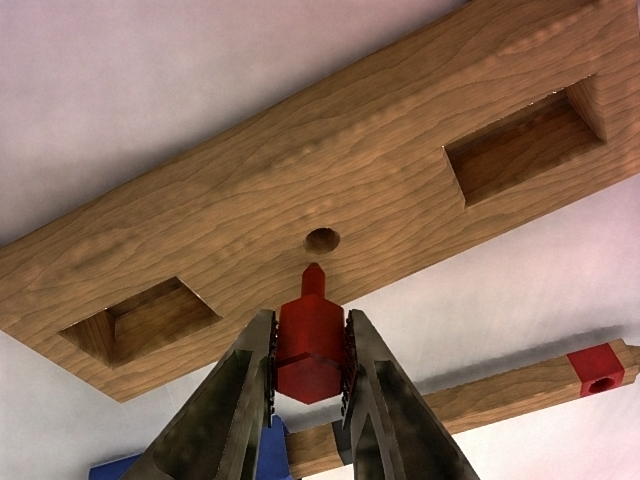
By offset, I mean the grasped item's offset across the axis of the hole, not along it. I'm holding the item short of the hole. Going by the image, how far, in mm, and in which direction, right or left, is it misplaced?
3.8 mm, left
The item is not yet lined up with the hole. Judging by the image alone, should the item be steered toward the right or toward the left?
Toward the right
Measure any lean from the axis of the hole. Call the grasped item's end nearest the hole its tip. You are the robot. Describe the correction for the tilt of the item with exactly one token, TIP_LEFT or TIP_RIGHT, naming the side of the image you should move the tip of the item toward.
TIP_LEFT
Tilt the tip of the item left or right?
Left
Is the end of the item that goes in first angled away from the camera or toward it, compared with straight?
away
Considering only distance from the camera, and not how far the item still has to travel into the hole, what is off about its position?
It is too far from the camera
